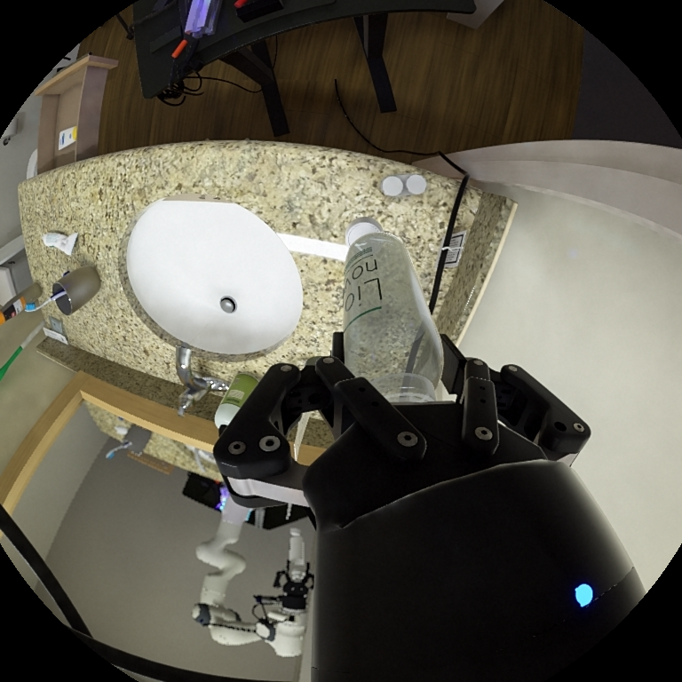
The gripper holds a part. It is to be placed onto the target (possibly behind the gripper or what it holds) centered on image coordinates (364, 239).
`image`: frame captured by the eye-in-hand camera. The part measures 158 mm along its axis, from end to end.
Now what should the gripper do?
Swing the part's tail end 2° left and 15° towards the camera, pivoting on its leading end. Move the part 10 mm left and 16 mm towards the camera. Then slide it straight on.
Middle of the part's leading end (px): [377, 259]
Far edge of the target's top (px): [366, 257]
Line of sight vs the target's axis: 13°
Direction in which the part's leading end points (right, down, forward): [0.01, -0.75, 0.66]
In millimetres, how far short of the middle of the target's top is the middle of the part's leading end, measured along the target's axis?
Unclear when looking along the axis: roughly 0 to 25 mm. A side view would settle it.
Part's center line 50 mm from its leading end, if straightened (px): [380, 280]
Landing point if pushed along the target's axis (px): [376, 256]
